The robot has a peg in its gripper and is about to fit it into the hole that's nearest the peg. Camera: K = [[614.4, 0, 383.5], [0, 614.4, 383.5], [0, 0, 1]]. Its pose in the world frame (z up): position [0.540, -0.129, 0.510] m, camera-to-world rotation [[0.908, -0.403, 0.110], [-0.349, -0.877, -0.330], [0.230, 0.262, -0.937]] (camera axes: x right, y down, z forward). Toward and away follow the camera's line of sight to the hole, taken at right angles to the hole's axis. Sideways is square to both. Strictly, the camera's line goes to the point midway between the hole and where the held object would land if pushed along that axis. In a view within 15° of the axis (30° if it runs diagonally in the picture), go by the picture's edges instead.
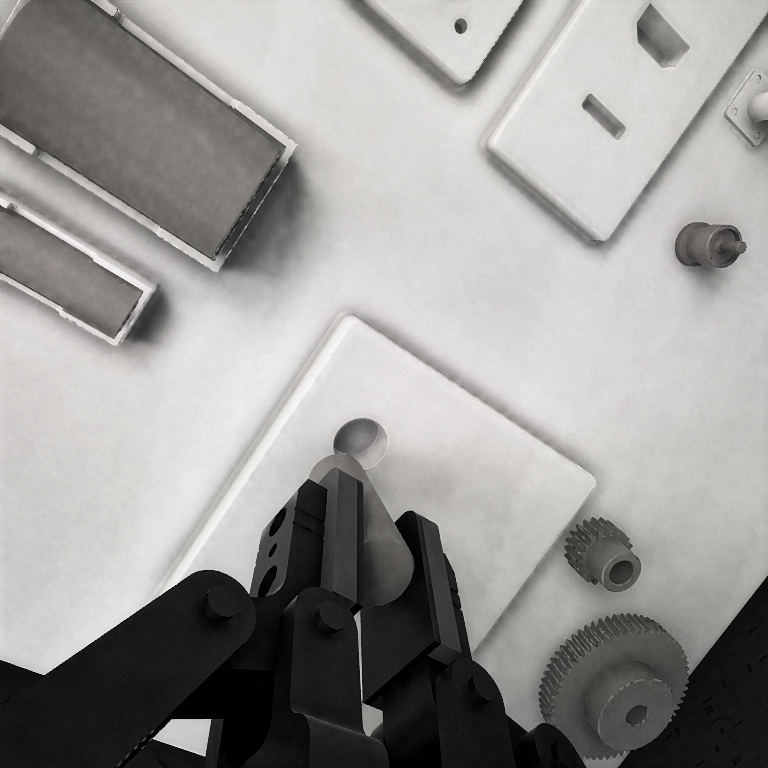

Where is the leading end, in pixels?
(336, 480)
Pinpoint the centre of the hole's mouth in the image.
(360, 444)
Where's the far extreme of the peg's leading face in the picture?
(348, 504)
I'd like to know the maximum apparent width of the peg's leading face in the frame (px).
58
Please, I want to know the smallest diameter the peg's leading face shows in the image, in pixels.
53
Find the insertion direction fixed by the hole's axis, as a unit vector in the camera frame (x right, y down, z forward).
[-0.23, -0.26, 0.94]
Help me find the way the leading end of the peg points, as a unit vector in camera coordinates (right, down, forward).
[-0.24, -0.23, 0.94]
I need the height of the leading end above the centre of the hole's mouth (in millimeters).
17.1
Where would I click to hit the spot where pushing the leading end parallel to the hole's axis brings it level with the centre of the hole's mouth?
(327, 457)
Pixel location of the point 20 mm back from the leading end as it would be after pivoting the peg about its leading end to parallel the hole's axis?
(349, 513)
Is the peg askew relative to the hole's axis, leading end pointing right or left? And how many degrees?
1° left
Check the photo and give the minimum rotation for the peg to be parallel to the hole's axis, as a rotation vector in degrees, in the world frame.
[1, -1, 0]
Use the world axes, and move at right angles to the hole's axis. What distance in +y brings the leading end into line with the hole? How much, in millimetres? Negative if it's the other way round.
-0.6
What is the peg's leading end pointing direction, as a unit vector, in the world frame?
[-0.02, -0.02, -1.00]
